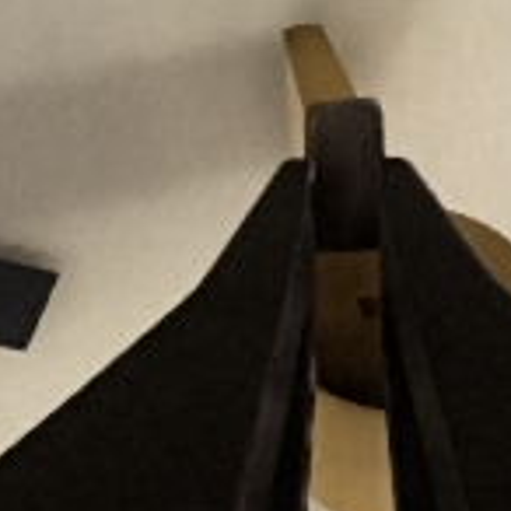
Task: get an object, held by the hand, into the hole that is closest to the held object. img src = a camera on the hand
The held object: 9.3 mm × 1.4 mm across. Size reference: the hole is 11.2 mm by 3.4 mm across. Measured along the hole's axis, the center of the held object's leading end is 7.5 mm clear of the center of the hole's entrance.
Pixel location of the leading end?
x=346, y=247

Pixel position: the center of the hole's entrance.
x=406, y=299

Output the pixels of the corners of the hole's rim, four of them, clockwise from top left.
x=357, y=298, x=446, y=280, x=455, y=299, x=364, y=319

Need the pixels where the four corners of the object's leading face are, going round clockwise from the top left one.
x=307, y=245, x=386, y=242, x=387, y=249, x=307, y=253

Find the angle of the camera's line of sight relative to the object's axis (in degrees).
50

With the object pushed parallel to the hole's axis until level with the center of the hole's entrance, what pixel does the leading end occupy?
x=348, y=289

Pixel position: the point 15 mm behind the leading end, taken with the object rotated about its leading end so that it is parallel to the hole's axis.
x=344, y=152

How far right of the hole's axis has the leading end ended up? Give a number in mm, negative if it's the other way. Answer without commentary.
-7.0

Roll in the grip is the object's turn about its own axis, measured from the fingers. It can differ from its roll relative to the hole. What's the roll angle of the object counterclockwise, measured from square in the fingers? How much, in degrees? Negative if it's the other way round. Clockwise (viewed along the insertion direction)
1

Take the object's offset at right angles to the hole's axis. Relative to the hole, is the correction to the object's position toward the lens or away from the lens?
Toward the lens

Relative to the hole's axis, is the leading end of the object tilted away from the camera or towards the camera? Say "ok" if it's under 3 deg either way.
Towards

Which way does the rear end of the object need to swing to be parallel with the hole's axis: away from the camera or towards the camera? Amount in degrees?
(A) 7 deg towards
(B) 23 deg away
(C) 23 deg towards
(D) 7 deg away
A

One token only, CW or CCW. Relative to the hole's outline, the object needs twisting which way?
CCW

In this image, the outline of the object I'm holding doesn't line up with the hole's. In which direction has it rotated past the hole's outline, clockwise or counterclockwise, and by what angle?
Clockwise, 12°.
